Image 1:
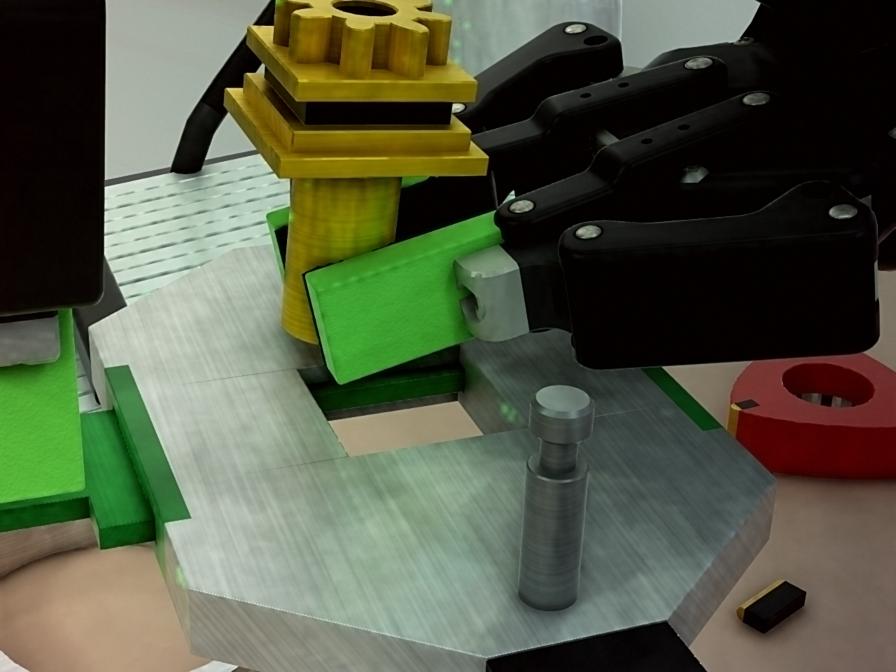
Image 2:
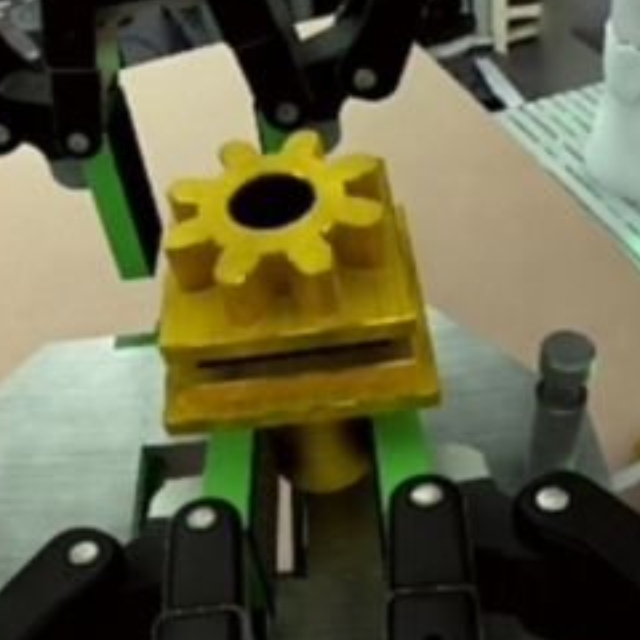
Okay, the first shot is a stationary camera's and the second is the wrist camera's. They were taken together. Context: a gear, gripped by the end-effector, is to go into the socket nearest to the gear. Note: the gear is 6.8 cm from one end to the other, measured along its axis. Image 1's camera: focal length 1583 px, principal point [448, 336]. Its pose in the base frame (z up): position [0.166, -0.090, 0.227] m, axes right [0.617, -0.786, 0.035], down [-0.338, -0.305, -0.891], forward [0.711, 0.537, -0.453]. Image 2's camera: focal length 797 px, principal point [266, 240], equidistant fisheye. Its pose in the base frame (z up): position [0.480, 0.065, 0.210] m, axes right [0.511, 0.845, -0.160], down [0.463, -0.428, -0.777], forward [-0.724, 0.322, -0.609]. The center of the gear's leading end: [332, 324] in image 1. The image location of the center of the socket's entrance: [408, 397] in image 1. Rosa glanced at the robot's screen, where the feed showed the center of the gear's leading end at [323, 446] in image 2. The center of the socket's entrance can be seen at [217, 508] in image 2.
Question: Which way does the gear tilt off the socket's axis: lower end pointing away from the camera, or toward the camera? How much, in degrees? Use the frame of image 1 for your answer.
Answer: Toward, 1.4°
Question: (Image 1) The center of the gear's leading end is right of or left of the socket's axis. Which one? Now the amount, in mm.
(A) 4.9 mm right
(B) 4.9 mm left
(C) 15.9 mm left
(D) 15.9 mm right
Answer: C
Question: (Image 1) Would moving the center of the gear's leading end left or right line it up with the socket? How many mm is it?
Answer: Right, 15.9 mm
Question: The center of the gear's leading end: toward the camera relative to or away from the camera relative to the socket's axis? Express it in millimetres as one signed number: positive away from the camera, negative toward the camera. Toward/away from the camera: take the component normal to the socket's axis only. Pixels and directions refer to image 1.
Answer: 19.4
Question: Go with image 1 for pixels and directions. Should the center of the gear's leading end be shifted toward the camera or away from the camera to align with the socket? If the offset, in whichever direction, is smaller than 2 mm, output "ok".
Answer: Toward
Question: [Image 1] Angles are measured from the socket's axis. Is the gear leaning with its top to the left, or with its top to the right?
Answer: Top to the right
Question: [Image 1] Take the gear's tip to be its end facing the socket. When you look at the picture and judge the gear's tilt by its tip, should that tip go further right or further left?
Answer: The tip should go further right.
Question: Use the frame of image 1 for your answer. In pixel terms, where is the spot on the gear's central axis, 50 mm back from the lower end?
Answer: [355, 96]
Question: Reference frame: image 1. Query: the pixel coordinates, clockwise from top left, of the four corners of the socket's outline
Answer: [296, 368], [460, 345], [526, 427], [349, 456]
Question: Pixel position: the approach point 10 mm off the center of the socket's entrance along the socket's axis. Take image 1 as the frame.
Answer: [409, 353]
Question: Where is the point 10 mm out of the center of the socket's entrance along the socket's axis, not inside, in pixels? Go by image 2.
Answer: [207, 481]
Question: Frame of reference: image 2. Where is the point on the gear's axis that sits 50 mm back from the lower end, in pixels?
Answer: [289, 283]
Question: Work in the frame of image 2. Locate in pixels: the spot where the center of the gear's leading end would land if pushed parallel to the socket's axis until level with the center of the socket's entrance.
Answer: [326, 464]
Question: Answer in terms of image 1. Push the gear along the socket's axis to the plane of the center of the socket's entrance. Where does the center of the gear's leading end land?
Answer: [332, 351]
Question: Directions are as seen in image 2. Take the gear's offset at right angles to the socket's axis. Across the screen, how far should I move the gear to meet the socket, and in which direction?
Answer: 24.8 mm to the left
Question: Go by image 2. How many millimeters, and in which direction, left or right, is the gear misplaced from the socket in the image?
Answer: 24.8 mm, right
